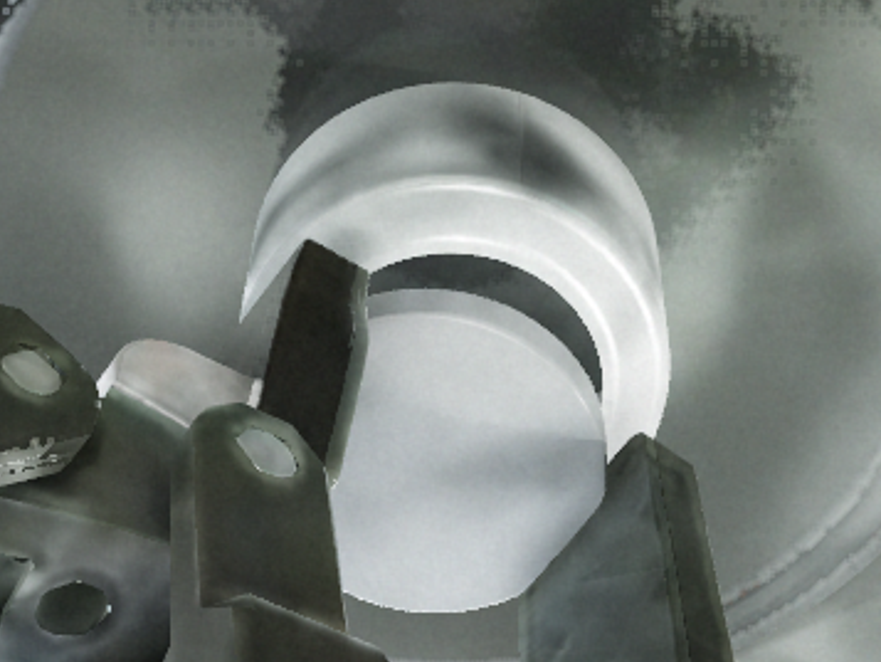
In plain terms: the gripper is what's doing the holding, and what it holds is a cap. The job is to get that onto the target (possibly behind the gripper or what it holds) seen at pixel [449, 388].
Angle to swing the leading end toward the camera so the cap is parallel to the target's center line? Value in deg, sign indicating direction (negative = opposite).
-1

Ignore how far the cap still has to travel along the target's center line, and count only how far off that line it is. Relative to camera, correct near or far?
Near

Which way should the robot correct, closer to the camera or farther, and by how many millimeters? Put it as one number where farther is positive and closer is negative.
-2.5 mm

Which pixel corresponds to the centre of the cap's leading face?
[430, 437]

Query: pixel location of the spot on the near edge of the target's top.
[457, 244]

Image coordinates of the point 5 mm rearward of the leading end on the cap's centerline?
[427, 466]

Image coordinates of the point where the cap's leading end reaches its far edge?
[423, 579]

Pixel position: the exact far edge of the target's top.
[441, 524]

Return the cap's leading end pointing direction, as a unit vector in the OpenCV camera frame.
[0.06, -0.40, 0.92]

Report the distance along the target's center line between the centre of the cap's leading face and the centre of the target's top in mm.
5.3 mm

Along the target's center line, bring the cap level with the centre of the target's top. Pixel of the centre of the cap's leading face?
[432, 409]

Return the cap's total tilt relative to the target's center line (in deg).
2
